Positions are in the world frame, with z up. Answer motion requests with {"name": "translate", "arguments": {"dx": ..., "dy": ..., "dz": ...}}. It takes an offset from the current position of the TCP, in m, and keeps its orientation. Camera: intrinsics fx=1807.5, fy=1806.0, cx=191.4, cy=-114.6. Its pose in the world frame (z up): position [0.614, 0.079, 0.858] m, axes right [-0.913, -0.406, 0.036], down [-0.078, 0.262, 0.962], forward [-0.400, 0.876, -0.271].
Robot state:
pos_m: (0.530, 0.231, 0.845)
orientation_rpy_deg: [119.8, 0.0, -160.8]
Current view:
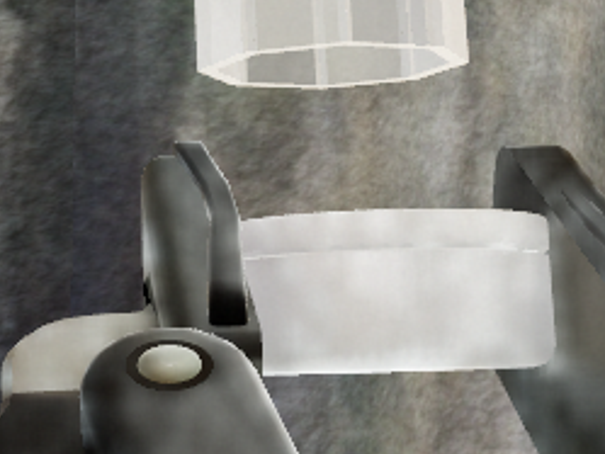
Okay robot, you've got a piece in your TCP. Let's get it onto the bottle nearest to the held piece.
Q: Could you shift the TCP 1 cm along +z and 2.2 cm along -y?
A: {"name": "translate", "arguments": {"dx": 0.000, "dy": -0.022, "dz": 0.010}}
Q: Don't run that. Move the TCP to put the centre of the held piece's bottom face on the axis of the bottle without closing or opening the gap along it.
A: {"name": "translate", "arguments": {"dx": 0.004, "dy": -0.002, "dz": 0.000}}
